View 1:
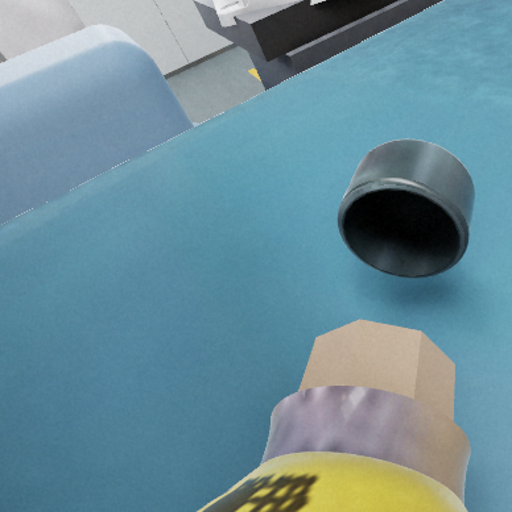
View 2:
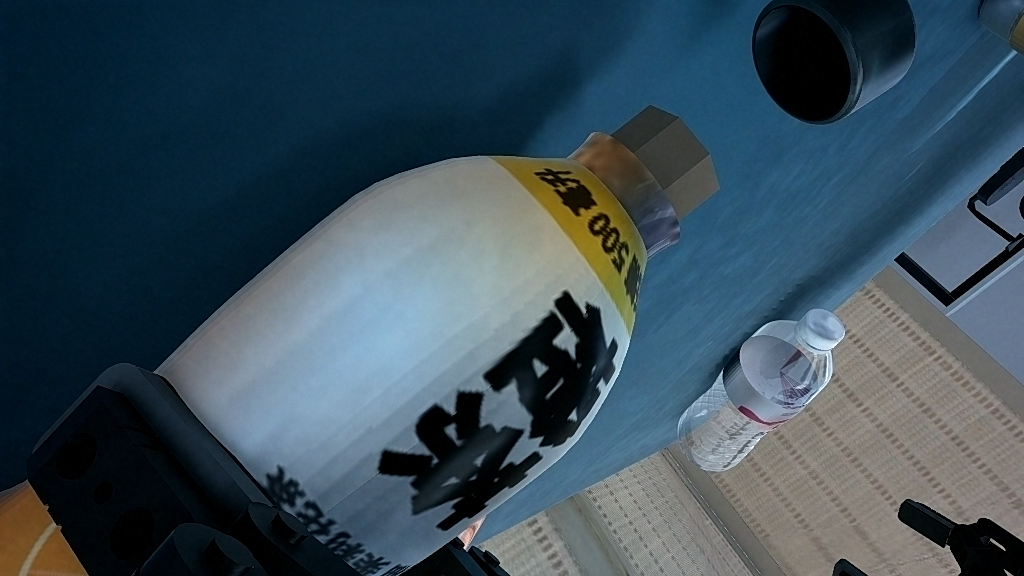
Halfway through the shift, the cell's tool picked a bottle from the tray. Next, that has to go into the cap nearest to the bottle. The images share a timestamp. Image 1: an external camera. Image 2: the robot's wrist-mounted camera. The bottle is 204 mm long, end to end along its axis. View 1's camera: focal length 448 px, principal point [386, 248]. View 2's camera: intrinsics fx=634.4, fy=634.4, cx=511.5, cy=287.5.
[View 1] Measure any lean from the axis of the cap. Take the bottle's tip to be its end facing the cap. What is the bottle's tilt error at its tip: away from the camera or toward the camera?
The tip is off by 6° away from the camera.
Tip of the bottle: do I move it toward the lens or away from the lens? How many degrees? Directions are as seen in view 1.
Toward the lens, 6°
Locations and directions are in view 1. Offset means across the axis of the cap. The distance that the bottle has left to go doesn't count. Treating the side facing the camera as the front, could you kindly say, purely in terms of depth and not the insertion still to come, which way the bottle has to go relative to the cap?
Toward the back
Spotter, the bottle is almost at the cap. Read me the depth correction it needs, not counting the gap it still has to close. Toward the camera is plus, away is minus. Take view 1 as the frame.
-2.0 mm
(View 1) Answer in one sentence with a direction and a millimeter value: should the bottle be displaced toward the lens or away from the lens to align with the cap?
It should be displaced 2.0 mm away from the lens.
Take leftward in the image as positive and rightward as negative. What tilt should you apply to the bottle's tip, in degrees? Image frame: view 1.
-4°
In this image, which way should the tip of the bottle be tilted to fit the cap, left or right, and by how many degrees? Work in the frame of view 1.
Right, 4 degrees
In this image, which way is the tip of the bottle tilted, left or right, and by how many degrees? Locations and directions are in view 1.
Left, 4 degrees
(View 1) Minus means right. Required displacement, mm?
3.4 mm
